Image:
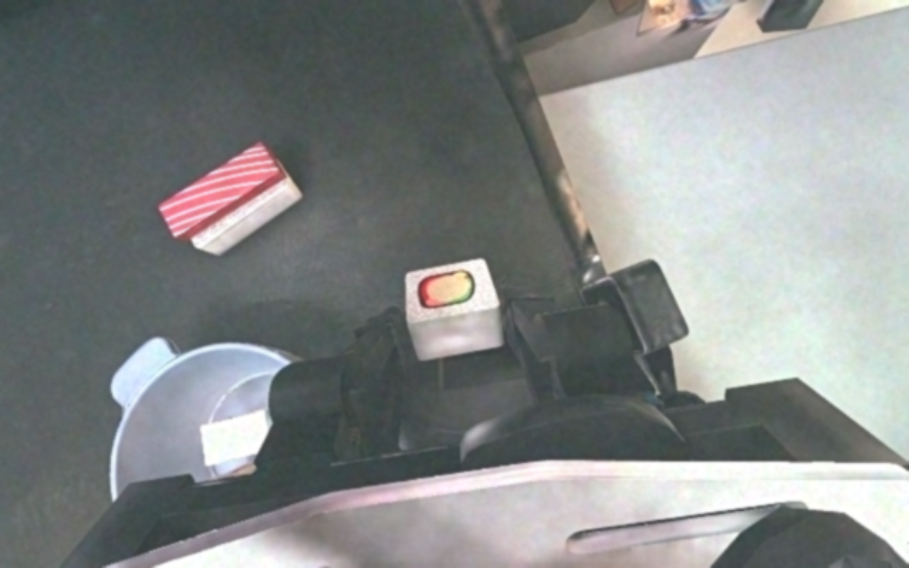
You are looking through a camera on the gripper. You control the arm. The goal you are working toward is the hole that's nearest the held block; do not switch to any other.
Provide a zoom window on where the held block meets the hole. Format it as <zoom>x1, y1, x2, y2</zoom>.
<zoom>330, 230, 600, 500</zoom>
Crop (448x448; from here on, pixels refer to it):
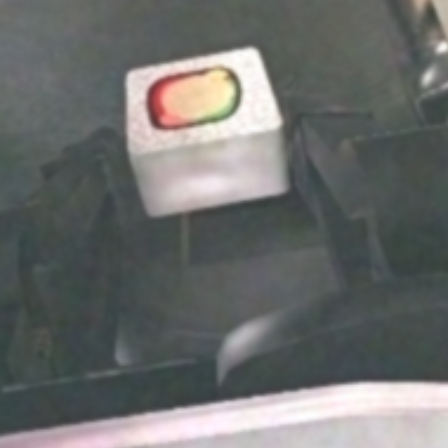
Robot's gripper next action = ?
Tilt the held block's back end 14° farther from the camera, pivoting on its leading end. Turn it 2° clockwise, as seen from its back end. Shift the held block 9.7 mm right and 5.3 mm closer to the camera. Then guide it straight in.
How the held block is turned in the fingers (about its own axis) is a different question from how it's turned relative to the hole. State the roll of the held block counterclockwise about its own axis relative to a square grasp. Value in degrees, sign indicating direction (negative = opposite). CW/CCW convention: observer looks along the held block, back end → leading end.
+3
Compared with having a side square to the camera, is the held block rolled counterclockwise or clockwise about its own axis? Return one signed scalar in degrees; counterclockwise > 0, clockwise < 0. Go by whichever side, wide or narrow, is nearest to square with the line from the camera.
-2
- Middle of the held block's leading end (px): [211, 158]
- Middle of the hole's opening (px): [256, 210]
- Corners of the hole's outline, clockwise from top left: [181, 185], [318, 163], [349, 242], [179, 269]
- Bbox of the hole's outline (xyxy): [179, 163, 349, 269]
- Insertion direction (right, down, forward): [0.17, 0.92, 0.35]
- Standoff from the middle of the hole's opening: 15.6 mm
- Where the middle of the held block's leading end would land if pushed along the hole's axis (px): [220, 207]
